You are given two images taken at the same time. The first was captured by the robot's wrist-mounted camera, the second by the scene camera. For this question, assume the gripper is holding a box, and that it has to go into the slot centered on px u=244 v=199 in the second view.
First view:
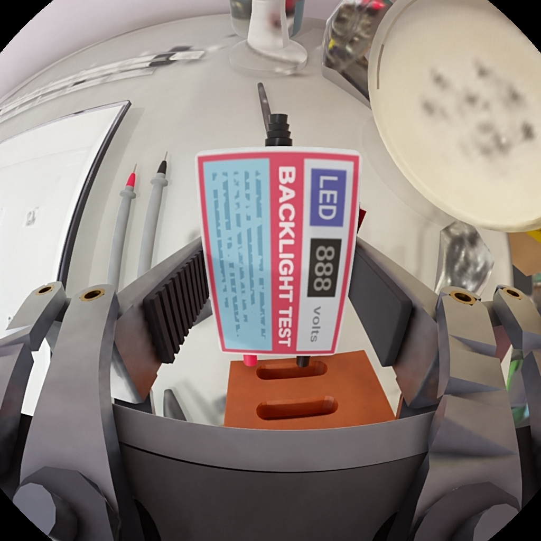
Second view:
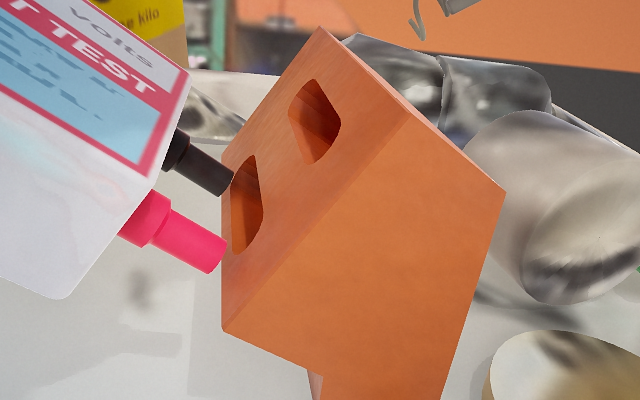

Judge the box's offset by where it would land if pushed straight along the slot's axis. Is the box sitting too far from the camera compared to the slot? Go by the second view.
No
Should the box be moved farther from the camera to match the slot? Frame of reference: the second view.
Yes
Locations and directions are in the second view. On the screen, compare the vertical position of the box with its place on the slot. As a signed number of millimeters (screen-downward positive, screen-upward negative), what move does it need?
-6 mm
